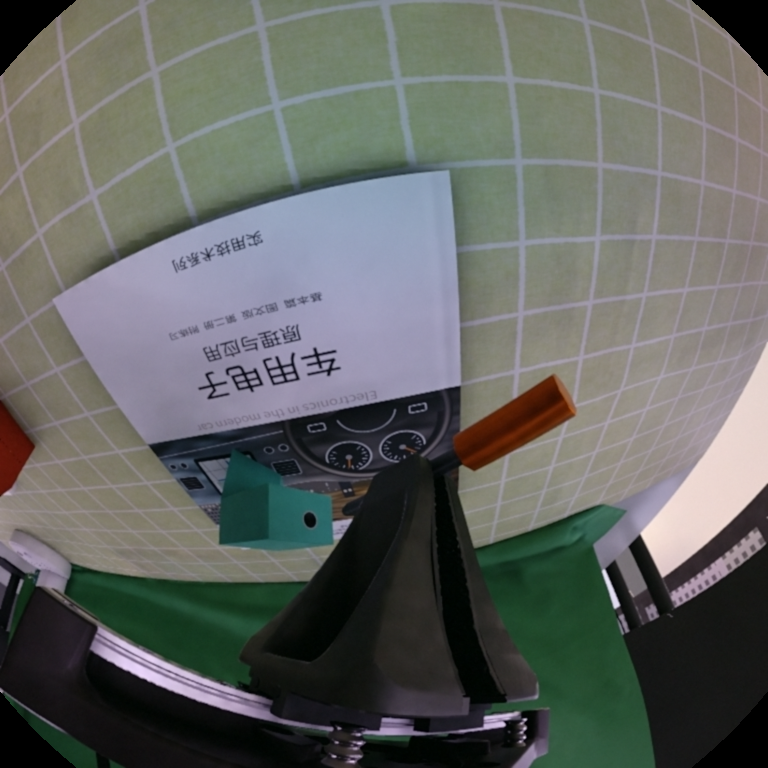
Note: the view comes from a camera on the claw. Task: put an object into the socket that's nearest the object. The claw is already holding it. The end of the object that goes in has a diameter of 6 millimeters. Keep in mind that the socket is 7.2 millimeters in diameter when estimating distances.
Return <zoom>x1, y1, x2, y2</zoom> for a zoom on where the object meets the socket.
<zoom>260, 470, 360, 570</zoom>
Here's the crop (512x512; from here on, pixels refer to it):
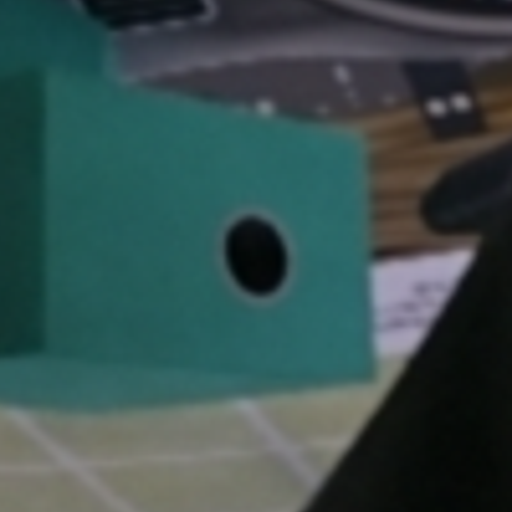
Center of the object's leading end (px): (439, 212)
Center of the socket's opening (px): (257, 256)
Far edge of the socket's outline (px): (287, 249)
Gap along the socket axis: 19.2 mm
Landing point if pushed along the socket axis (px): (280, 248)
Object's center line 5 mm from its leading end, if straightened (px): (486, 201)
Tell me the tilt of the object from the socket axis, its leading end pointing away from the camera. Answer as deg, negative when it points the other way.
+7.5
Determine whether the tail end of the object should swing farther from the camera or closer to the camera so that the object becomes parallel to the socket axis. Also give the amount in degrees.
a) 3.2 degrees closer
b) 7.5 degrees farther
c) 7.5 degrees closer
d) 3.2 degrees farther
b
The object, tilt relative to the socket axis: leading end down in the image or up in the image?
Down
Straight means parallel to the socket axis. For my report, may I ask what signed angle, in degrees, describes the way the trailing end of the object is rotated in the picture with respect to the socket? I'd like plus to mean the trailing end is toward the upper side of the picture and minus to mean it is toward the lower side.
+7.1°
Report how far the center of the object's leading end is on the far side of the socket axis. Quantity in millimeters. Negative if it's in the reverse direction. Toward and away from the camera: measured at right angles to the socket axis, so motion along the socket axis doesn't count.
+2.9
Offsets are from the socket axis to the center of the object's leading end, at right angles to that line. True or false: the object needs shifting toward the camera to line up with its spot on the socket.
True
